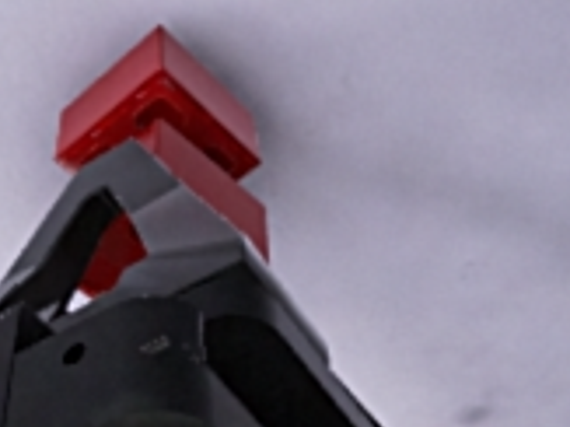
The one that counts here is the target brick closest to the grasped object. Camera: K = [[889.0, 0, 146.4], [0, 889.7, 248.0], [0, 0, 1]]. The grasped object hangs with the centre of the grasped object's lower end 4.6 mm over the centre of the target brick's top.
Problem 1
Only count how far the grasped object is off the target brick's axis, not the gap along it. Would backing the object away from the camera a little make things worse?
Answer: Yes
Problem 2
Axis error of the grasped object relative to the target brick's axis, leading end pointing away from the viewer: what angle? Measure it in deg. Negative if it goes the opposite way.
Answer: -3
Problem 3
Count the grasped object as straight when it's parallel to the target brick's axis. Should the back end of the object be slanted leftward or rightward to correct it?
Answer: It should be slanted rightward.
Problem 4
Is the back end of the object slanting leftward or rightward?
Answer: It slants leftward.
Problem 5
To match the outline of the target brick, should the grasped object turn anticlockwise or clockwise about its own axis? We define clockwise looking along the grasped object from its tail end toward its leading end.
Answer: Clockwise
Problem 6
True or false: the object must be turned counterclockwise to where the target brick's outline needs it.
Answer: False
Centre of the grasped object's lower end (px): (161, 206)
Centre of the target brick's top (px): (158, 166)
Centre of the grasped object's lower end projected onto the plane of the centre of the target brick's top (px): (161, 193)
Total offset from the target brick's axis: 6.8 mm
